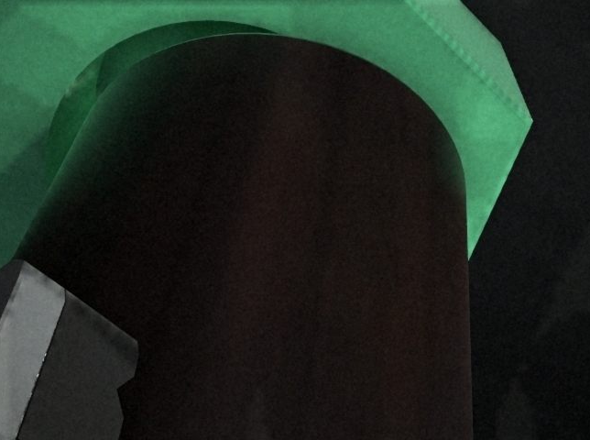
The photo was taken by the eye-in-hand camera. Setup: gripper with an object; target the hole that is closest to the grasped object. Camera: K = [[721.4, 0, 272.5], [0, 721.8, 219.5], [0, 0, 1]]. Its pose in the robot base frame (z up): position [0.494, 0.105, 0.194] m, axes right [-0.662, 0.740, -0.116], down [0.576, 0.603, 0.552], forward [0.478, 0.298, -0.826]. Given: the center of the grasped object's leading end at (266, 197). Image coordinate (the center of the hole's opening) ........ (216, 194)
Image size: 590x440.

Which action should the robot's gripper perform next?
Tilt the object's rear end 14° towards the camera, pivoting on its leading end. Shift the object 11.1 mm left and 12.2 mm away from the camera. Then guide it straight in.

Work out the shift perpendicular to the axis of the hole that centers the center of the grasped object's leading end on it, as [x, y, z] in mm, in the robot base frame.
[15.9, -4.5, 0.0]

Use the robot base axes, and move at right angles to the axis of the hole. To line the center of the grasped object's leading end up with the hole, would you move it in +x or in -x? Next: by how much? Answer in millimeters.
15.9 mm +x

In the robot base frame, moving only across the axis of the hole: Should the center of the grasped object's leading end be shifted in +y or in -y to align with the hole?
-y
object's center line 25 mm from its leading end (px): (244, 288)
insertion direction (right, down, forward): [0.12, -0.55, 0.83]
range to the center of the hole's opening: 17.4 cm
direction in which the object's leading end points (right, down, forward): [0.16, -0.73, 0.67]
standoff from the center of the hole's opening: 14.0 mm
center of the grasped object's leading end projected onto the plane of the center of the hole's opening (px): (273, 165)
